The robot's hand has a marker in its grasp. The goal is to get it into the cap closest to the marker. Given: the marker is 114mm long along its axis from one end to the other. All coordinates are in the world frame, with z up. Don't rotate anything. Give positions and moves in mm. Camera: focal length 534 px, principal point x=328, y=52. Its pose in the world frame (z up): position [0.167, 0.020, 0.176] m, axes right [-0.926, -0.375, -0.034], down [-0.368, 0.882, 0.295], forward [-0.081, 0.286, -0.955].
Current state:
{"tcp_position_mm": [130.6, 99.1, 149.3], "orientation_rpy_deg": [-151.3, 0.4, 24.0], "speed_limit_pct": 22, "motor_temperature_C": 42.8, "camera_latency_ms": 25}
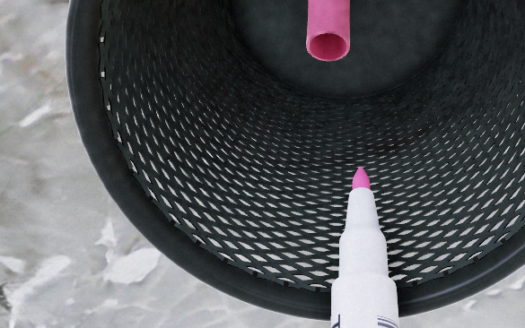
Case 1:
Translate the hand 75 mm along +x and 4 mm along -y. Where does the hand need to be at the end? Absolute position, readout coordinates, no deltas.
[205.6, 95.1, 149.3]
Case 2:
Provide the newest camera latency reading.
25 ms
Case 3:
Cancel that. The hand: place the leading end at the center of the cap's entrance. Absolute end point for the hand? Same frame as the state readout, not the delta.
[143.8, 86.7, 119.4]
